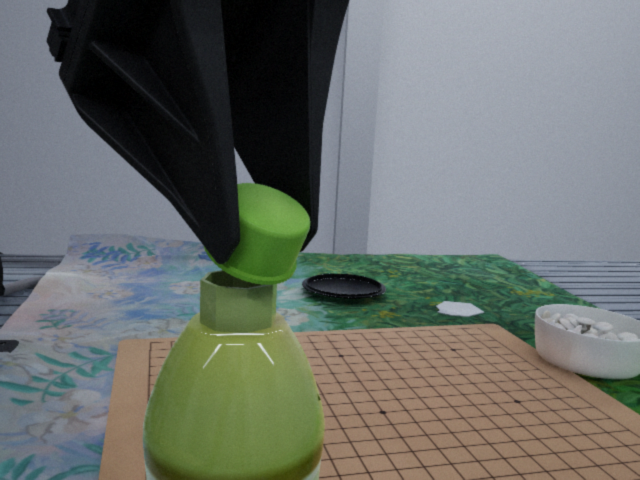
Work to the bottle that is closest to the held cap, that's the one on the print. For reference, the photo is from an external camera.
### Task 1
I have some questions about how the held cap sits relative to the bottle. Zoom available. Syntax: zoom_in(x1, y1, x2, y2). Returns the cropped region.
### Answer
zoom_in(170, 170, 330, 330)
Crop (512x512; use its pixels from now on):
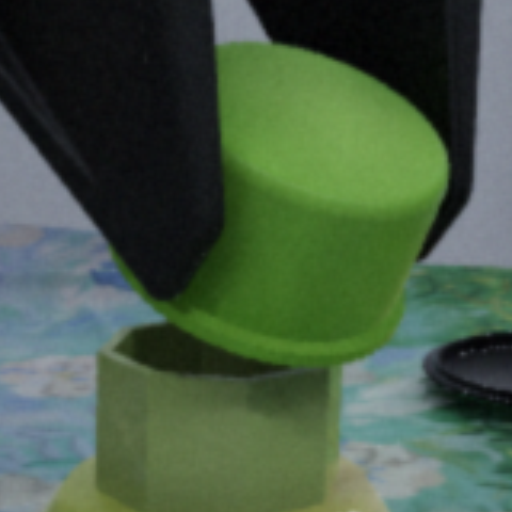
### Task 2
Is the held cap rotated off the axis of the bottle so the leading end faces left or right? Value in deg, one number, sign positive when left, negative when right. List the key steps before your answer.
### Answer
Leading end at (256, 265)
10 mm back along its center line: (286, 189)
If it were straight, that would be at (259, 172)
The difference has a component of 27.5 px right
At about 9.62 px/mm, that's 27.5 / 9.62 = 2.9 mm
Its back end leans asin(2.9 / 10) = 17° that way, so its leading end points left
Answer: +17
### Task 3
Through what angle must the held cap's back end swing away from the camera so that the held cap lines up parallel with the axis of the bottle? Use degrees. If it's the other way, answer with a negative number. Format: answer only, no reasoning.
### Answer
+22
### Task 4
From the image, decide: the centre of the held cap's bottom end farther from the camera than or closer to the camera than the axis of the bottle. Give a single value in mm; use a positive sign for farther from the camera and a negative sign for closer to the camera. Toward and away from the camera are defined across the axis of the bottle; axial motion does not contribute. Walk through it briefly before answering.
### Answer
Leading end at (256, 265), bottle at (222, 346)
Gap along the axis ≈ 9.9 mm
Pushed straight on, it lands at (253, 354)
Its miss has a component of 7.5 px closer to the camera
Scale that way ≈ 2.49 px/mm
Offset = 7.5 / 2.49 = 3.0 mm
Answer: -3.0
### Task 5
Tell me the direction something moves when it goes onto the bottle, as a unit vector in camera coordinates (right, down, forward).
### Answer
[-0.05, 0.98, 0.20]
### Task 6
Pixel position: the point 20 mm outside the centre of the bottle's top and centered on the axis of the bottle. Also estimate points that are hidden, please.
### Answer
(226, 165)
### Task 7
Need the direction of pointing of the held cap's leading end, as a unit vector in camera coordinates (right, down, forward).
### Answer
[-0.37, 0.79, 0.49]
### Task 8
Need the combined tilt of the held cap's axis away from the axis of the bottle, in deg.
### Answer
27 degrees
